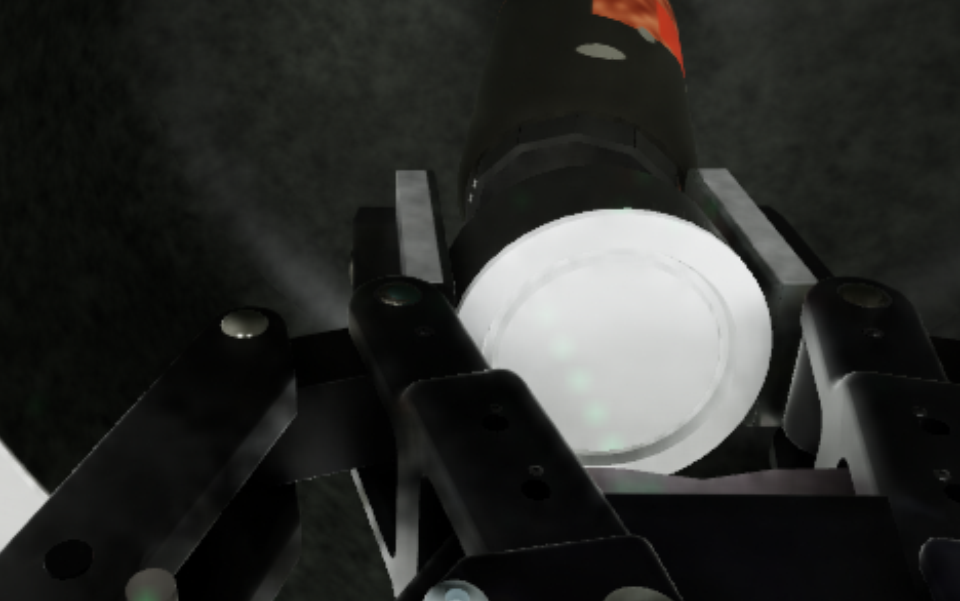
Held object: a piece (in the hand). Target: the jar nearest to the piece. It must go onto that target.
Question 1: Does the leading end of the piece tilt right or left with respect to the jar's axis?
left

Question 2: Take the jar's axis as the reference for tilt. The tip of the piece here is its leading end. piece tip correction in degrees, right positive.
13

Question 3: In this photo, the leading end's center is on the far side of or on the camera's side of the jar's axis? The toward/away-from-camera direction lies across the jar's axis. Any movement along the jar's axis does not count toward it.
camera's side

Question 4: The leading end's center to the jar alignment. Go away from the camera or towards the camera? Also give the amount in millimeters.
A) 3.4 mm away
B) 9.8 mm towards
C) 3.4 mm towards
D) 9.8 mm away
A

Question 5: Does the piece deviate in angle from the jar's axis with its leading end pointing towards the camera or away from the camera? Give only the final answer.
away

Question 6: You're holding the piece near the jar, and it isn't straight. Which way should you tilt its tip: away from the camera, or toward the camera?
toward
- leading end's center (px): (580, 298)
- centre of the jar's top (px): (572, 229)
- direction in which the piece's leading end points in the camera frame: [0.03, -0.40, 0.92]
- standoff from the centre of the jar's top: 23.5 mm
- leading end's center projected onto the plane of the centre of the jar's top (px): (583, 212)
